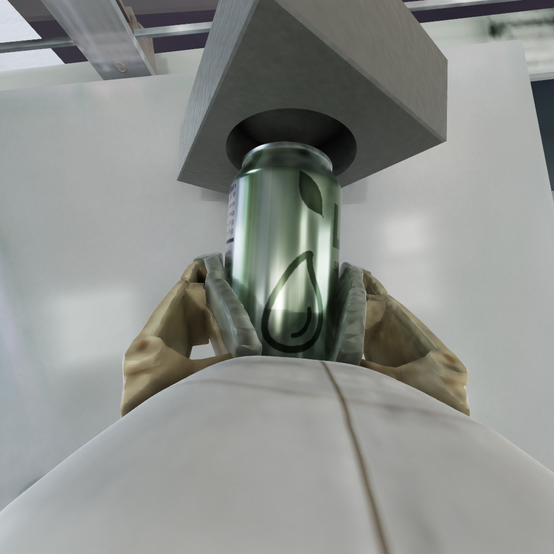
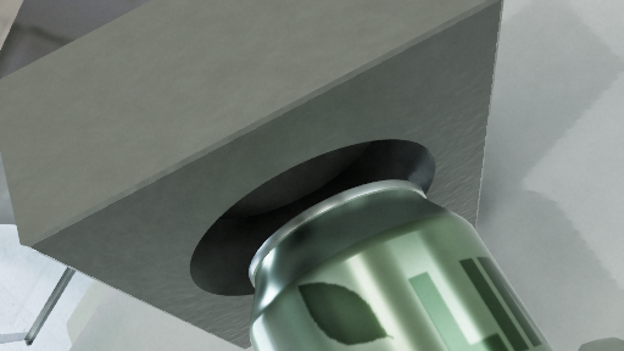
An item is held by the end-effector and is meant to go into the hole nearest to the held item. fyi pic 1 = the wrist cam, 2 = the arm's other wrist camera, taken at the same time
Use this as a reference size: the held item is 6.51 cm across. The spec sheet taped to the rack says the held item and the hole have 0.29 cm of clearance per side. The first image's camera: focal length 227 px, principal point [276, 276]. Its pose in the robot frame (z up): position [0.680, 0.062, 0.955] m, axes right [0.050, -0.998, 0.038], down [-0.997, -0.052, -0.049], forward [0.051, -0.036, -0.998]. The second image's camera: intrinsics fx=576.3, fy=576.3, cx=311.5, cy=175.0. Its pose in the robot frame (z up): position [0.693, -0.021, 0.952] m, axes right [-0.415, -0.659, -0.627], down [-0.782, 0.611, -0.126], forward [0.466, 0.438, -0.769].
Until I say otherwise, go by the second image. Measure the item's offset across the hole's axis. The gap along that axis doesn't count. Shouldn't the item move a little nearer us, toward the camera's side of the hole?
Yes
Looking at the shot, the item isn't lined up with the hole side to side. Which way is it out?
Right
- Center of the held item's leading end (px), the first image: [286, 169]
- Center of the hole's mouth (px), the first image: [290, 158]
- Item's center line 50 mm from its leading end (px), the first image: [282, 252]
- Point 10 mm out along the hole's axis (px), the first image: [289, 175]
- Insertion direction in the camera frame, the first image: [0.05, -1.00, 0.05]
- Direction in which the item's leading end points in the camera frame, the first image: [0.05, -1.00, 0.05]
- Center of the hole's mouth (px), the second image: [318, 226]
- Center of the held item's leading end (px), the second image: [337, 237]
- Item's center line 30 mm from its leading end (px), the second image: [388, 335]
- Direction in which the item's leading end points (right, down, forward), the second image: [-0.41, -0.78, 0.46]
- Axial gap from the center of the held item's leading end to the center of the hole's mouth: 0.0021 m
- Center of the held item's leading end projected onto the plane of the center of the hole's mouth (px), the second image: [334, 230]
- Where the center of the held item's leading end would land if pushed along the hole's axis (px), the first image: [286, 166]
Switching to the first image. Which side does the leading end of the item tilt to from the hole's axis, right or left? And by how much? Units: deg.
0°
